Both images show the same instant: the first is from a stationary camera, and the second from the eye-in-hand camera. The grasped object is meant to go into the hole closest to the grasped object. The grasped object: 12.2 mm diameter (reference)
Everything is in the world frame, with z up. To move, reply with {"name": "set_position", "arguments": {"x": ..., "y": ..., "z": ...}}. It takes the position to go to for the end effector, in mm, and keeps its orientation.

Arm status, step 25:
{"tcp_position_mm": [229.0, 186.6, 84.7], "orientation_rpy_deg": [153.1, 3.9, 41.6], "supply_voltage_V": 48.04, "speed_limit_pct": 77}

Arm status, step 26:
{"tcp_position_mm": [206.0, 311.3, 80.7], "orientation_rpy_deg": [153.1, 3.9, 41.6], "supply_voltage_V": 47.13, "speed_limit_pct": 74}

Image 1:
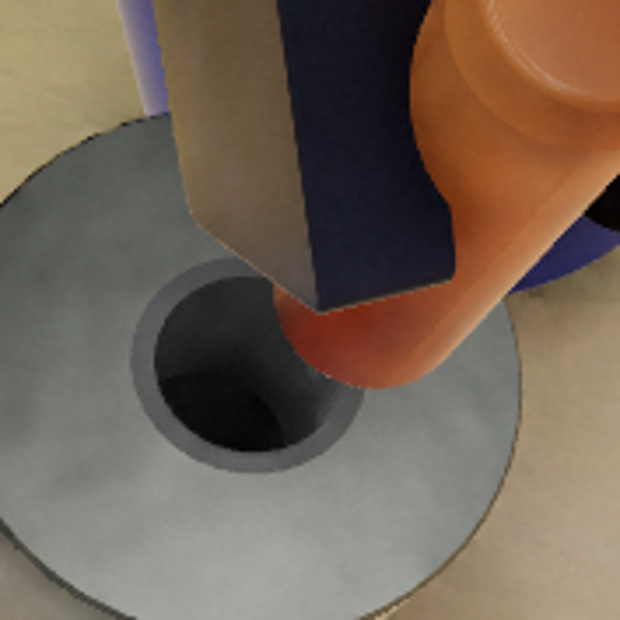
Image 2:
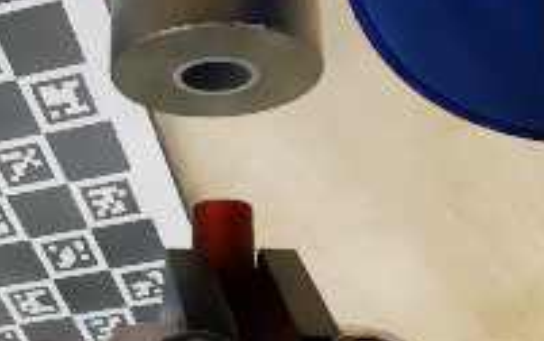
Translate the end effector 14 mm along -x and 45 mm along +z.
{"name": "set_position", "arguments": {"x": 192.0, "y": 311.3, "z": 125.7}}
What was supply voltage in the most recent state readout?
47.13 V
